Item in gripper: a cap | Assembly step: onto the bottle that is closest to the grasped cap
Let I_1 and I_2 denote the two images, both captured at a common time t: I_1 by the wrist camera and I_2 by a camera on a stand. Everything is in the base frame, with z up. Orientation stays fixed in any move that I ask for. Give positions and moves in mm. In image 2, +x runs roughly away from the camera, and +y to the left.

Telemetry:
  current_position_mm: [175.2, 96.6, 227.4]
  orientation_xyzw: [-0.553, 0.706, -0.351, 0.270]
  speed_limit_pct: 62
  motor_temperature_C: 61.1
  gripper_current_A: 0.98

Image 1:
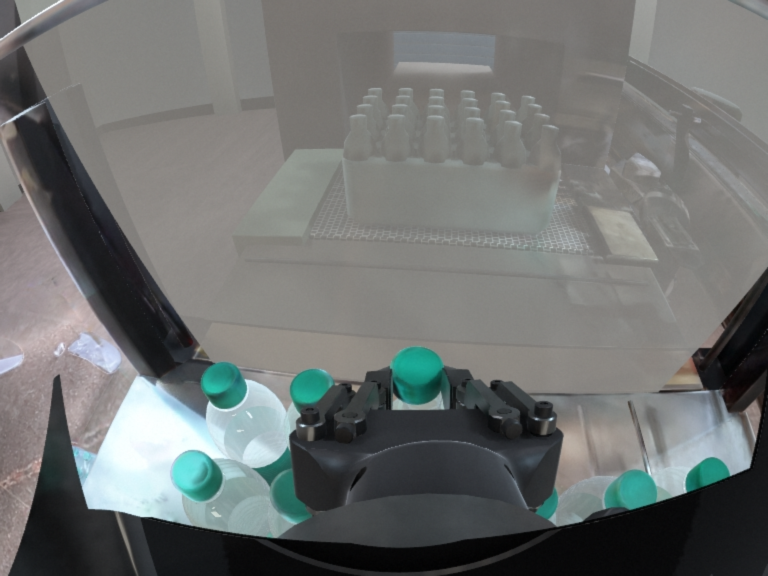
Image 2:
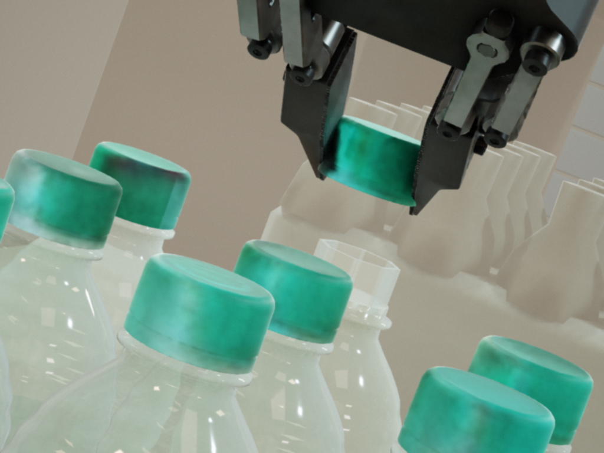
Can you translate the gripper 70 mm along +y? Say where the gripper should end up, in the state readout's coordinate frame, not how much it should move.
[175.2, 166.6, 227.4]
